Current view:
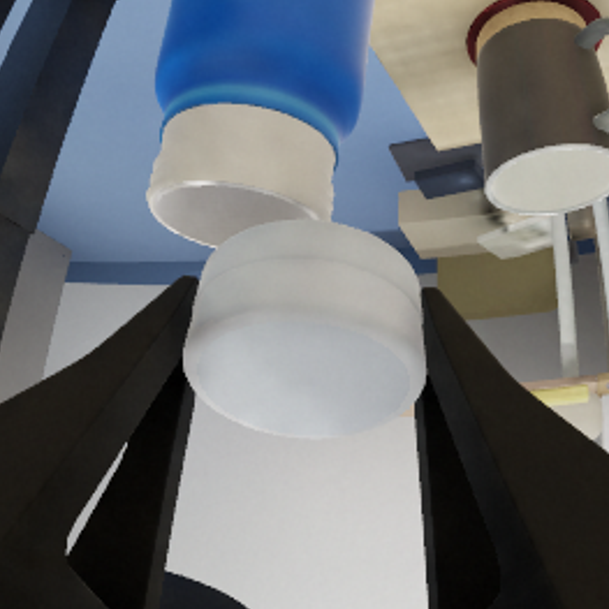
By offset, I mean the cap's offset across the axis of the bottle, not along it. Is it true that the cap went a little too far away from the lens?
Yes

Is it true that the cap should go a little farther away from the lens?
No

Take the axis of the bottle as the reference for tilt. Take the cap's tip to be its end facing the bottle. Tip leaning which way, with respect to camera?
Away from the camera.

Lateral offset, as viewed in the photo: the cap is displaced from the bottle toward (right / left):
Right

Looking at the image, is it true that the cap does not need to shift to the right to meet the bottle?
Yes

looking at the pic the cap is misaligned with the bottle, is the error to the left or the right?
to the right
